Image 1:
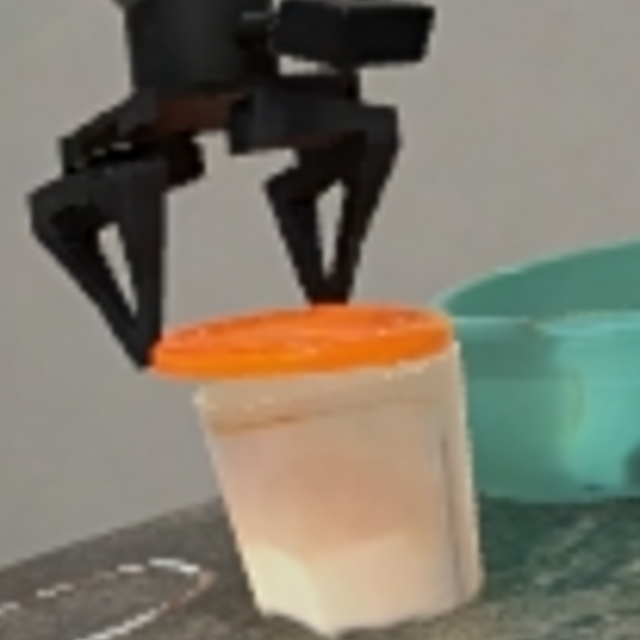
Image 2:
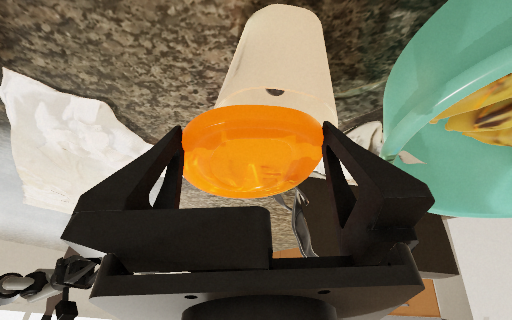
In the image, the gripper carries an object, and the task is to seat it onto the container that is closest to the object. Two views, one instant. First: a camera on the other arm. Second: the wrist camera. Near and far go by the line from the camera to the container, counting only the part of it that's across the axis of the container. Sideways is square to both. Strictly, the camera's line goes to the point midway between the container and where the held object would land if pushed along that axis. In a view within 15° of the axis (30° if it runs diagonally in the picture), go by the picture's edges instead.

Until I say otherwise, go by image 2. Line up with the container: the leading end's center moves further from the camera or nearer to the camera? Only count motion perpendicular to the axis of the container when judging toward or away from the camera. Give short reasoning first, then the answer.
Image 2: leading end at x=247, y=158, container at x=266, y=145
Image 1: leading end at x=299, y=352, container at x=324, y=369
Let g be the gap along the axis, d the offset away from image 2's camera, and s the offset to the right in image 2
s ≈ -12.8 mm
In image 2 it looks 11.0 mm out along the axis: 0.83 g + 0.55 d + 0.02 s = 11.0
In image 1 it looks 8.8 mm out along the axis: 0.99 g - 0.13 d + 0.09 s = 8.8
Solving: g = 10.6 mm, d = 4.4 mm
=> nearer
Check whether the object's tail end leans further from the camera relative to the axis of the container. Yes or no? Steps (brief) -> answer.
Leading end at x=247, y=158
10 mm back along its center line: x=248, y=170
If it were straight, that would be at x=246, y=170
The difference has a component of 0.5 px further from the camera
At about 0.65 px/mm, that's 0.5 / 0.65 = 0.8 mm
Its tail end leans asin(0.8 / 10) = 5° that way, so its leading end points nearer to the camera
=> yes
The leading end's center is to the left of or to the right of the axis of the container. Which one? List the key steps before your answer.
Leading end at x=247, y=158, container at x=266, y=145
Gap along the axis ≈ 10.6 mm
Pushed straight on, it lands at x=249, y=146
Its miss has a component of 16.8 px to the left
Scale that way ≈ 1.31 px/mm
Offset = 16.8 / 1.31 = 12.8 mm
=> left
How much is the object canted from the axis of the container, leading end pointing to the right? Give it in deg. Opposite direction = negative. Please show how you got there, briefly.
Leading end at x=247, y=158
10 mm back along its center line: x=248, y=170
If it were straight, that would be at x=246, y=170
The difference has a component of 1.7 px to the right
At about 1.36 px/mm, that's 1.7 / 1.36 = 1.2 mm
Its tail end leans asin(1.2 / 10) = 7° that way, so its leading end points to the left
=> -7
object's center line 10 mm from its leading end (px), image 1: x=299, y=326
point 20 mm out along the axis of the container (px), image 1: x=317, y=319
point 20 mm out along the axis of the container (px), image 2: x=264, y=168
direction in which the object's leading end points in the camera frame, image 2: [-0.03, -0.90, 0.44]
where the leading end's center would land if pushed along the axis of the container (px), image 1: x=303, y=379
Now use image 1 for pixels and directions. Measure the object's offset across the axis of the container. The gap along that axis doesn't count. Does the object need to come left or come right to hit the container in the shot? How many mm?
Right, 8.3 mm
